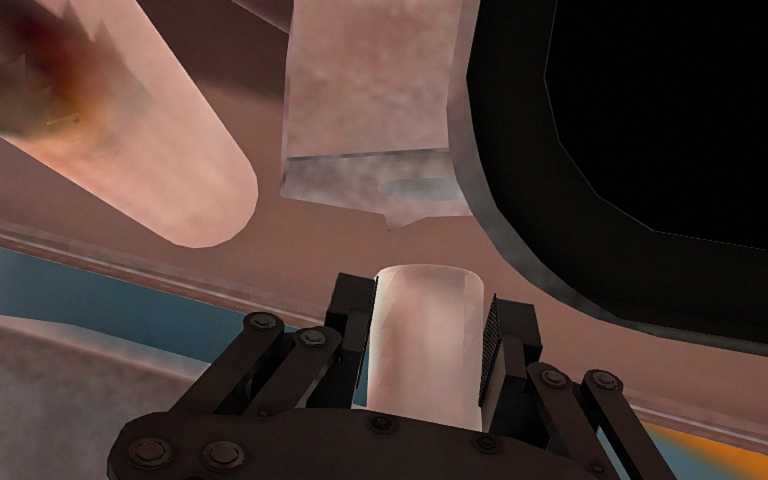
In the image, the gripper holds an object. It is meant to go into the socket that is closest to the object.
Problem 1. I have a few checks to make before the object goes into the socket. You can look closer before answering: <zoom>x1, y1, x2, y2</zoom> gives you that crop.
<zoom>220, 60, 640, 480</zoom>
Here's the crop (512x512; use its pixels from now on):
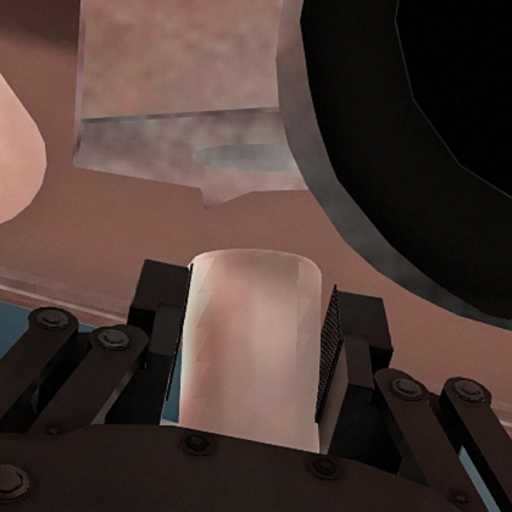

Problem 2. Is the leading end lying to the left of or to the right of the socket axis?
left

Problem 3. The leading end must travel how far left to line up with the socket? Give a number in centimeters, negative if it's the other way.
-0.07

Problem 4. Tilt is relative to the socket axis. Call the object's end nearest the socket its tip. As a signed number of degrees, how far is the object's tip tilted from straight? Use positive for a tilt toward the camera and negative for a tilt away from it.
-7°

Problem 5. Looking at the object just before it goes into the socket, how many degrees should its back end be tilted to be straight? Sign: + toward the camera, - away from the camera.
-7°

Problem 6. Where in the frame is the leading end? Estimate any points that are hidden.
(253,263)

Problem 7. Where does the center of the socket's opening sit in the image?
(260,158)

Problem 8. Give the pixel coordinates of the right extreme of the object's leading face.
(321,266)

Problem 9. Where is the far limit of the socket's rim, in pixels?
(259,171)

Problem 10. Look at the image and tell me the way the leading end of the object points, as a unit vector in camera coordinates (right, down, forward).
[0.05, -0.96, 0.26]

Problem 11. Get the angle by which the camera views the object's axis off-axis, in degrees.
77°

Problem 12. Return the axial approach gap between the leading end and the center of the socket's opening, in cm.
1.91 cm

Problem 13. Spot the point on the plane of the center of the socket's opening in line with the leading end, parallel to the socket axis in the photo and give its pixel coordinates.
(256,158)

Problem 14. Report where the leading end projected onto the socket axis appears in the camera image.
(257,263)

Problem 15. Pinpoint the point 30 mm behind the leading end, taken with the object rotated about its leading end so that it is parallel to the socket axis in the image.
(249,434)
